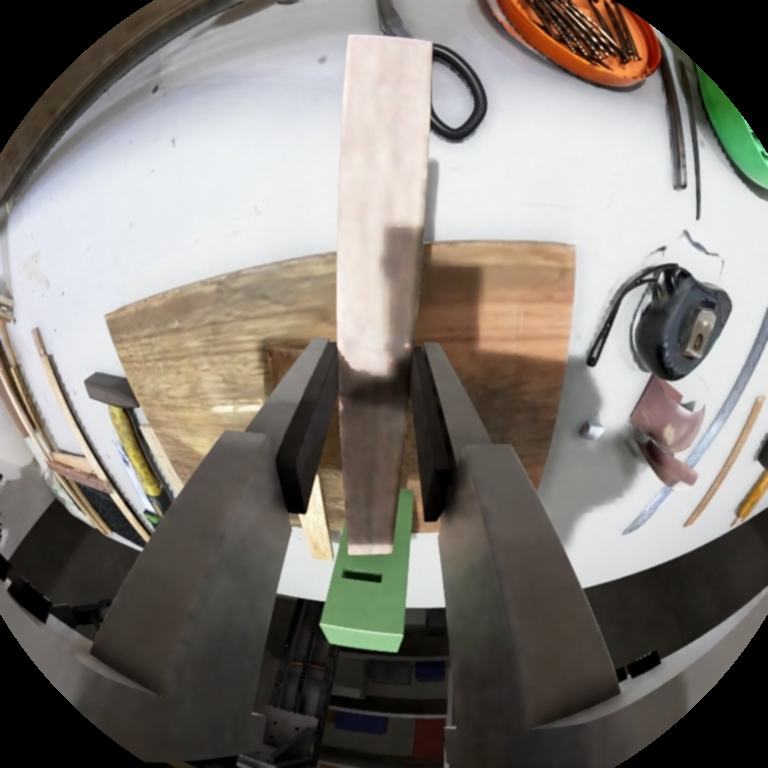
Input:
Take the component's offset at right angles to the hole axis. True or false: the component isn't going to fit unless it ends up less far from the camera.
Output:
True
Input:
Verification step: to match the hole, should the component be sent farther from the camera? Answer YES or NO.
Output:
NO
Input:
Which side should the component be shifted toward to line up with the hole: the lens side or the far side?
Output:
the lens side
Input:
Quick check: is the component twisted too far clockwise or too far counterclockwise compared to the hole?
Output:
counterclockwise
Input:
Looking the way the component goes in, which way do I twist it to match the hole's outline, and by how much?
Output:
Clockwise, 11°
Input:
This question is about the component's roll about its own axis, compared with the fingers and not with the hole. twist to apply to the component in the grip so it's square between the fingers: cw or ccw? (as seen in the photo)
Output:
cw
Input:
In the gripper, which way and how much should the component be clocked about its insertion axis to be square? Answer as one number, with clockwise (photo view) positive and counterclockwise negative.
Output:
6°
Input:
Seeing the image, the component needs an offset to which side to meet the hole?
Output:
The left
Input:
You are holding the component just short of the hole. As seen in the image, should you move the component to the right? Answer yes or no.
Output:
No
